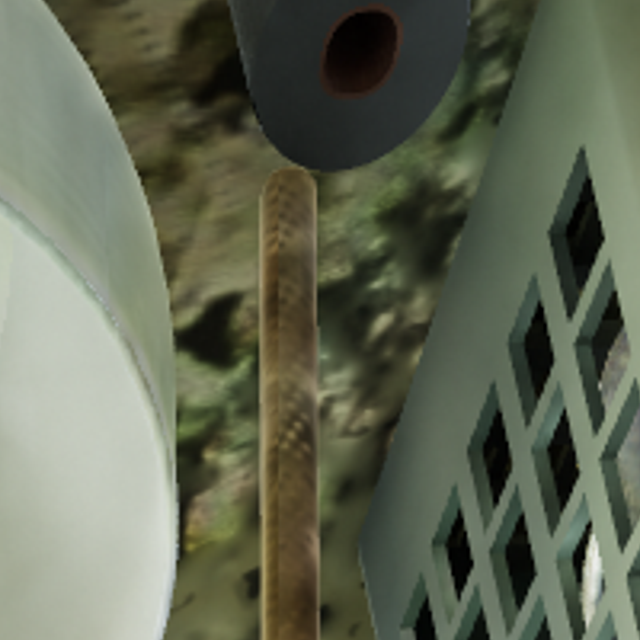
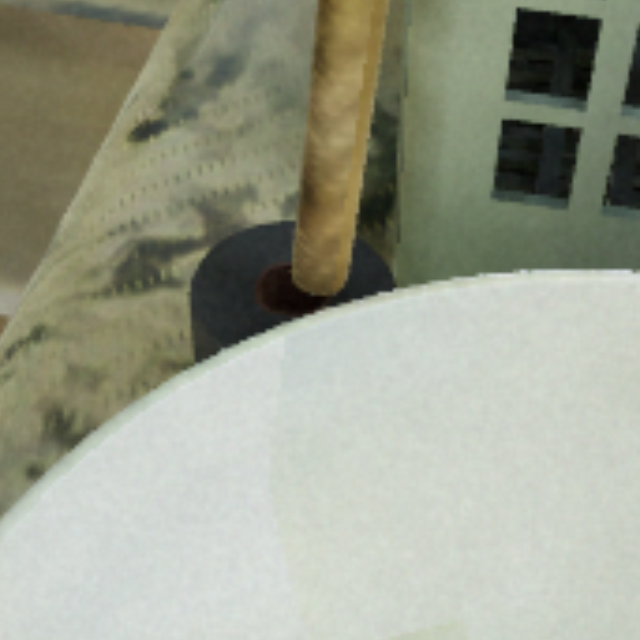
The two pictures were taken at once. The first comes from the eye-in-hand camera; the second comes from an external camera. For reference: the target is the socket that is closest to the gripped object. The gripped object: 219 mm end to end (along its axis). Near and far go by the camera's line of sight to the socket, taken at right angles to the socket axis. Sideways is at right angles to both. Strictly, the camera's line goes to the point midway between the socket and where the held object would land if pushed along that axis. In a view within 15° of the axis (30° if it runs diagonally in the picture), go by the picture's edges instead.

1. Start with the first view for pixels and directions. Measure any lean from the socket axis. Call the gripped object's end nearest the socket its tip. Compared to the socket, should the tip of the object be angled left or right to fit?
Left.
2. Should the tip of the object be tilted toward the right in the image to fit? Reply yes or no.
no
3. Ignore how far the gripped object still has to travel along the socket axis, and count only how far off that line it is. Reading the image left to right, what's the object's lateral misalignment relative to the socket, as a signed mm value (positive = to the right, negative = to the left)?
-9.0 mm
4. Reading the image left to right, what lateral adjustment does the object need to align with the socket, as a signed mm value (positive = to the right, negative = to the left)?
+9.0 mm
